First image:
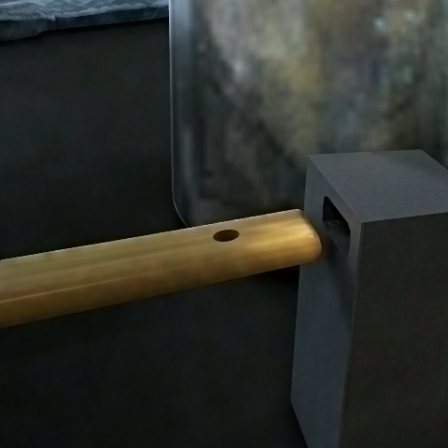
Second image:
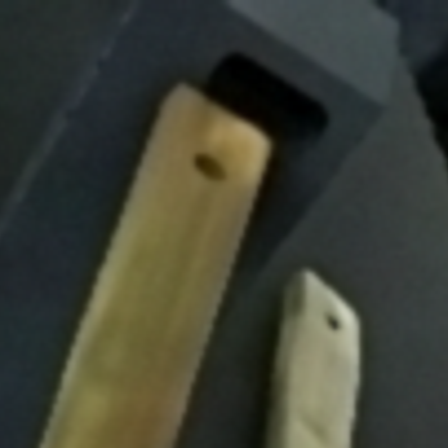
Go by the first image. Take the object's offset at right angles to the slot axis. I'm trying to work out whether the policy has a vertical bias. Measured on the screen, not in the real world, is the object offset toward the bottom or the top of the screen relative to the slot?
Bottom
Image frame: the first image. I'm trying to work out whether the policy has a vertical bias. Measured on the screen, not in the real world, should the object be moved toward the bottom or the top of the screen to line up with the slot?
Top
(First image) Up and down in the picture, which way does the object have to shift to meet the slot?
Up
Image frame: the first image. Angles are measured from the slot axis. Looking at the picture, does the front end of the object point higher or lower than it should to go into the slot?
higher
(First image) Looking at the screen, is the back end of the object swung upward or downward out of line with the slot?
downward
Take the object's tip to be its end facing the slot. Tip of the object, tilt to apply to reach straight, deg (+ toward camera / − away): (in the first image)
-2°
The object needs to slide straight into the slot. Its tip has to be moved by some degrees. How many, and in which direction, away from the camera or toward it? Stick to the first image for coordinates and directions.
2 degrees, away from the camera.
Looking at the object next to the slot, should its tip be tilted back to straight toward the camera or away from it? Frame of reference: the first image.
Its tip should be tilted back away from the camera.
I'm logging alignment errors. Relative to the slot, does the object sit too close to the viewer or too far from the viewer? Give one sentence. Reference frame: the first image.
It sits too far from the viewer.
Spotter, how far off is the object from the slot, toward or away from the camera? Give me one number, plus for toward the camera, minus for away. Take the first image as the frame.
-6.7 mm
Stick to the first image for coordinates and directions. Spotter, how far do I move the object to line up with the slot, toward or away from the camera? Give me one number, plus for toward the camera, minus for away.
+6.7 mm
